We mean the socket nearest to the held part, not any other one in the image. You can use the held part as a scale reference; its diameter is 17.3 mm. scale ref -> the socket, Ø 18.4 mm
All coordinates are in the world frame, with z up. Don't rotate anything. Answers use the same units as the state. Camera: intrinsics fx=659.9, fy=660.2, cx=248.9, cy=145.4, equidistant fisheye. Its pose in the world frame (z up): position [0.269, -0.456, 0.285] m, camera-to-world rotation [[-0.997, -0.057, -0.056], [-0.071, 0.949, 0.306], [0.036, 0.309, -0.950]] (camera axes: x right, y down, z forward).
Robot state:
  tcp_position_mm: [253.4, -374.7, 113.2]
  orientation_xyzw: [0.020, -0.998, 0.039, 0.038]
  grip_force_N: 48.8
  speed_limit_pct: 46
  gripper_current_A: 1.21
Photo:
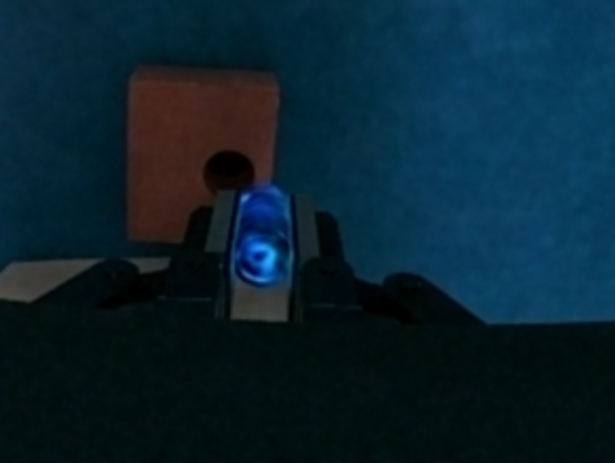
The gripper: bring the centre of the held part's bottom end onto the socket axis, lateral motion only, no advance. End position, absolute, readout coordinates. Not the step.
[264.5, -376.3, 113.2]
